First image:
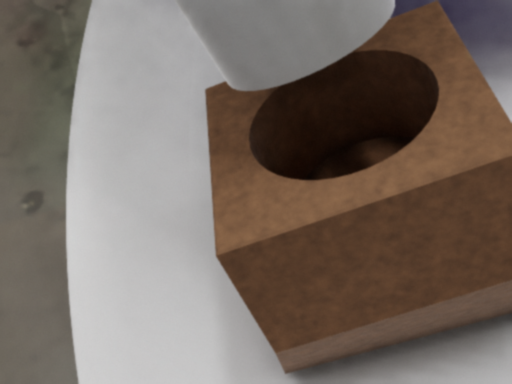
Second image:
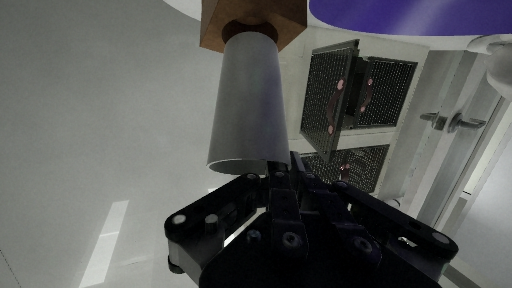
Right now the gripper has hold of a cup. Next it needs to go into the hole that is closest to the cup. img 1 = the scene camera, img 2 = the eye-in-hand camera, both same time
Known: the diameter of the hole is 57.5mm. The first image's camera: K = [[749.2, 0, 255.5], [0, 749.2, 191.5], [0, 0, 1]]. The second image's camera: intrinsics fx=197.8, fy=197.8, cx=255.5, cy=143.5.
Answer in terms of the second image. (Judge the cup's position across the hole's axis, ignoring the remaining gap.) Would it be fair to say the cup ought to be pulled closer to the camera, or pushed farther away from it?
pushed
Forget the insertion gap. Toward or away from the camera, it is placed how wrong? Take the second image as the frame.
Too much toward the camera
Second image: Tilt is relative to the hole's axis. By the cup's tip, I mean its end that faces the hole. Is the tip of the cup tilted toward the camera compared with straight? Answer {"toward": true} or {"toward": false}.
{"toward": false}
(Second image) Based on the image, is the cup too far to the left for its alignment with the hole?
No
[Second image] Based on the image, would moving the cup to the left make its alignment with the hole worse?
No
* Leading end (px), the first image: (308, 39)
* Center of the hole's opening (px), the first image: (340, 110)
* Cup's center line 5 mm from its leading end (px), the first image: (300, 23)
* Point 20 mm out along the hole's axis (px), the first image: (319, 55)
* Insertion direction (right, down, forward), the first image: [0.36, 0.69, 0.63]
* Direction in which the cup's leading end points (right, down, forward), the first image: [0.44, 0.77, 0.45]
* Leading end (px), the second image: (251, 54)
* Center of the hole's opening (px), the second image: (250, 38)
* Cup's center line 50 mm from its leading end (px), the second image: (250, 99)
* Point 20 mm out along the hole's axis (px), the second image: (249, 56)
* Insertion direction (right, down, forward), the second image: [0.02, -0.99, 0.11]
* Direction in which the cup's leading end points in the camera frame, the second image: [0.01, -0.95, 0.32]
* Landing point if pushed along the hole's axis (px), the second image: (251, 33)
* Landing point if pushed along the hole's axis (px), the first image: (330, 98)
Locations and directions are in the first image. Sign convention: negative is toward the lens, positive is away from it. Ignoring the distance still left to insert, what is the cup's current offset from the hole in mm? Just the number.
7.3
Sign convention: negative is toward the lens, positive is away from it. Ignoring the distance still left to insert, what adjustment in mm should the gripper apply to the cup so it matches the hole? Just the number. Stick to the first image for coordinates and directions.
-7.3
